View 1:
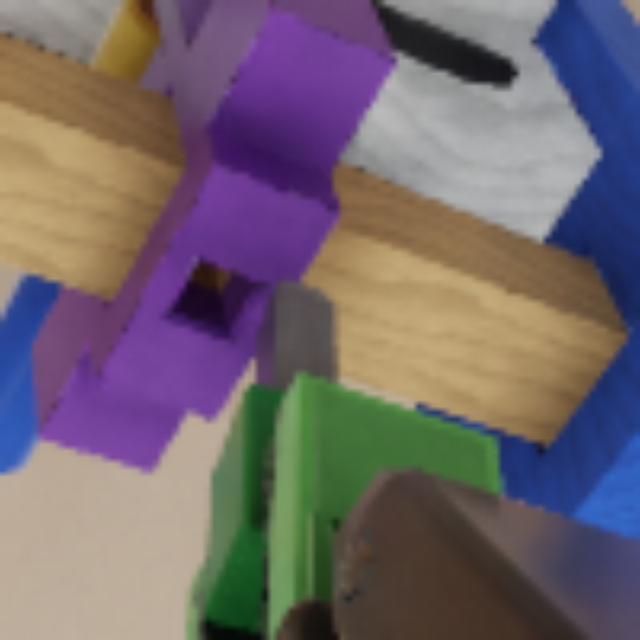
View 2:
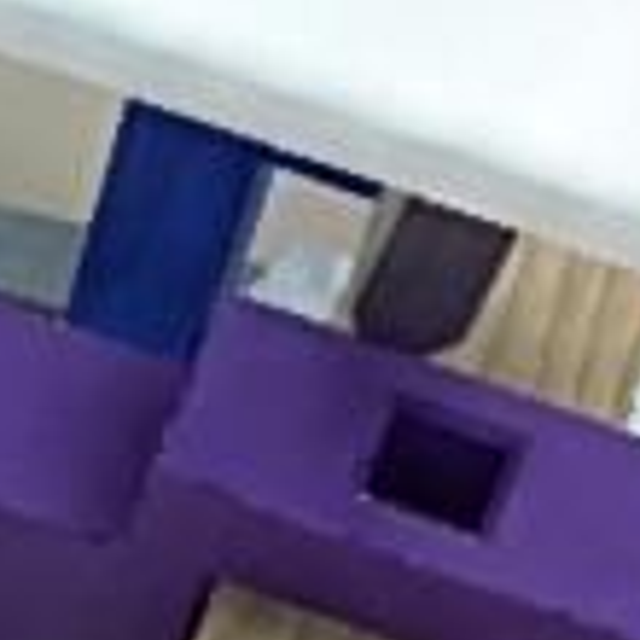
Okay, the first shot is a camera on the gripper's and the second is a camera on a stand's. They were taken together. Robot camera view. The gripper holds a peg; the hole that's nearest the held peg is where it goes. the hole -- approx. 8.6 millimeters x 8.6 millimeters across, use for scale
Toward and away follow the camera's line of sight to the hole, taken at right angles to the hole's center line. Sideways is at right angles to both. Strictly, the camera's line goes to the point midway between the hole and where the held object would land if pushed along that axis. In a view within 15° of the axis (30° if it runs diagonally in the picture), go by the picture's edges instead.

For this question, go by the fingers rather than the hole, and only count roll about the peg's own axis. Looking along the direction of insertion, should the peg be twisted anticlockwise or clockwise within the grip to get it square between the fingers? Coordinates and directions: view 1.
clockwise

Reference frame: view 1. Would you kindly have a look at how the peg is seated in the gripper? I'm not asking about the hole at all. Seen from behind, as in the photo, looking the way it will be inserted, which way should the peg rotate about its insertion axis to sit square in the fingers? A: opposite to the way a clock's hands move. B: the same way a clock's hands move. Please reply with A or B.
B

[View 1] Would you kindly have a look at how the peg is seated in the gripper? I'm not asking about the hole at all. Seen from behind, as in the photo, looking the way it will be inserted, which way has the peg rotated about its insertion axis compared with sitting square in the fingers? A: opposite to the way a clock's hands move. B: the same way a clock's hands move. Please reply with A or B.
A

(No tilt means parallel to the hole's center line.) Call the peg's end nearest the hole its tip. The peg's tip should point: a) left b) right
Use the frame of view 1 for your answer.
a

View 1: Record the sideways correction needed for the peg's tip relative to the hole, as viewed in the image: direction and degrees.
Left, 9°

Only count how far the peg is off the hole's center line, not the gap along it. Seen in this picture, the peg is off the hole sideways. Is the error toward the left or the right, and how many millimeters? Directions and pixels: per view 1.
Toward the right, 10 mm

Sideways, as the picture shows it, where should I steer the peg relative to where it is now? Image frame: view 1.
Further left

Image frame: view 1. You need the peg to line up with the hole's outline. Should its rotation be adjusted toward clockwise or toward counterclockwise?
It should be adjusted toward clockwise.
